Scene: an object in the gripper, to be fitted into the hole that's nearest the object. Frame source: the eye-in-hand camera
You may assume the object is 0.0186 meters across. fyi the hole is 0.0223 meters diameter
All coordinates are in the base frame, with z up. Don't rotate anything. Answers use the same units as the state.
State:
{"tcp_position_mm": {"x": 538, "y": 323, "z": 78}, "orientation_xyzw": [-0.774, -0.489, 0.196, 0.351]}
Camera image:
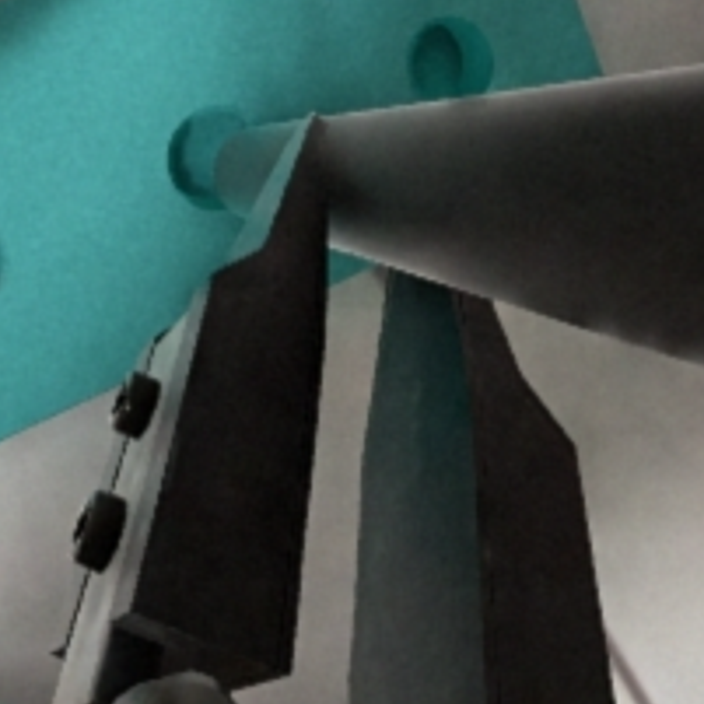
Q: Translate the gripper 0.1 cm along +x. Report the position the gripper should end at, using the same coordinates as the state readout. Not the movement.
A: {"x": 539, "y": 323, "z": 78}
